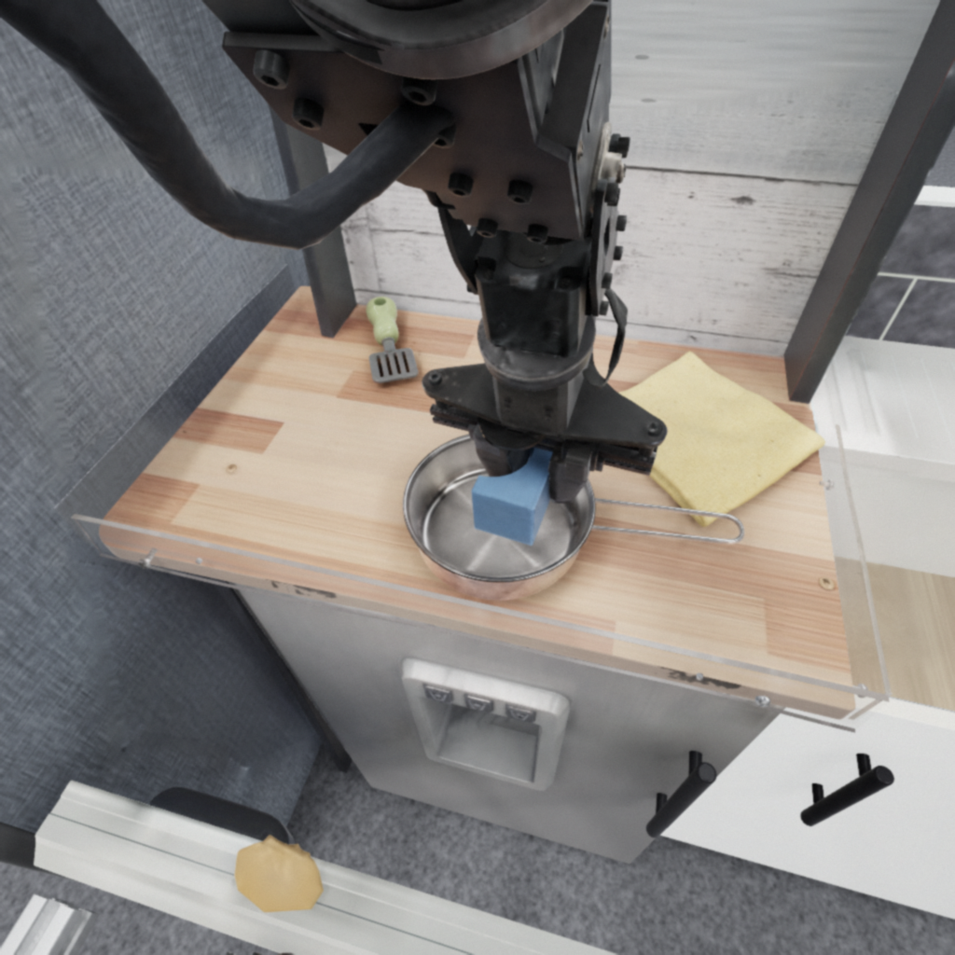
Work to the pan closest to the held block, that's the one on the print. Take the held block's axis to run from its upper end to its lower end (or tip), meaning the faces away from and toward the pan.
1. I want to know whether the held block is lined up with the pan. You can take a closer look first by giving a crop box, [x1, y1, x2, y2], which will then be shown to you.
[300, 260, 770, 730]
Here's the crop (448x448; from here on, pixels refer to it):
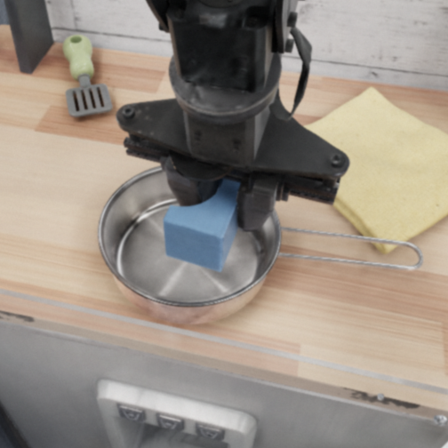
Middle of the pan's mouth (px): (188, 226)
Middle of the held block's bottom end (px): (212, 219)
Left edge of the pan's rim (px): (101, 224)
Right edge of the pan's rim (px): (277, 227)
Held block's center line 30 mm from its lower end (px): (213, 181)
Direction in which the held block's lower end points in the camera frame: [0.04, 0.63, 0.78]
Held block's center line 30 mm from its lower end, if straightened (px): (213, 179)
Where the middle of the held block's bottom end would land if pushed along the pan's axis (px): (211, 223)
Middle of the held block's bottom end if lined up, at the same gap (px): (188, 221)

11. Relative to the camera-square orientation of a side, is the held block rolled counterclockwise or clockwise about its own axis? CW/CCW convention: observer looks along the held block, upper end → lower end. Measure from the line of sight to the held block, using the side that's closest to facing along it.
Clockwise

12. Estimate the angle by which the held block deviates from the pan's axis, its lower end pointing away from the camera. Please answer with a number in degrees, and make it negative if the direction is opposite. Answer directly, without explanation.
+2
